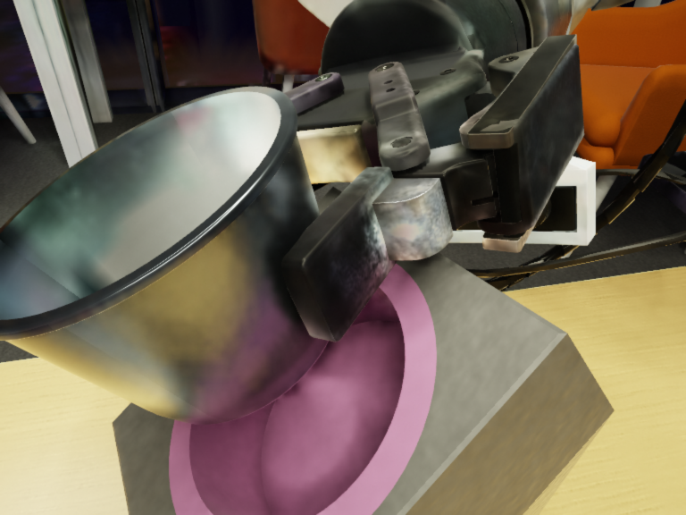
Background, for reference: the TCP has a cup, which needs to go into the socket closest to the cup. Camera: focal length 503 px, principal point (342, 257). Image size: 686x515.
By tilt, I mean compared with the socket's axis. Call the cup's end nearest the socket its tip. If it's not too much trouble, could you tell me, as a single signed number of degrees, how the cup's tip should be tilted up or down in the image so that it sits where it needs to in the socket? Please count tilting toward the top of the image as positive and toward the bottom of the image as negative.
+13°
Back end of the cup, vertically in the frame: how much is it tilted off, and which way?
13°, up
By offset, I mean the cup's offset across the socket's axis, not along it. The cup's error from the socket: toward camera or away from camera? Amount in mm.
Away from camera, 13.8 mm.
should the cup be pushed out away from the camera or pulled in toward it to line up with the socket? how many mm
pulled in toward the camera, 13.8 mm
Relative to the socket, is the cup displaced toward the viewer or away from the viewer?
Away from the viewer
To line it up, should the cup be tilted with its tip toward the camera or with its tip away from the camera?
Tilt it 4° with its tip toward the camera.
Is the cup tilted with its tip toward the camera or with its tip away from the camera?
It's tilted 4° with its tip away from the camera.
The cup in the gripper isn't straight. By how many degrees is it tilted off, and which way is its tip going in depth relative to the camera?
4°, tip away from the camera
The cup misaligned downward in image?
No
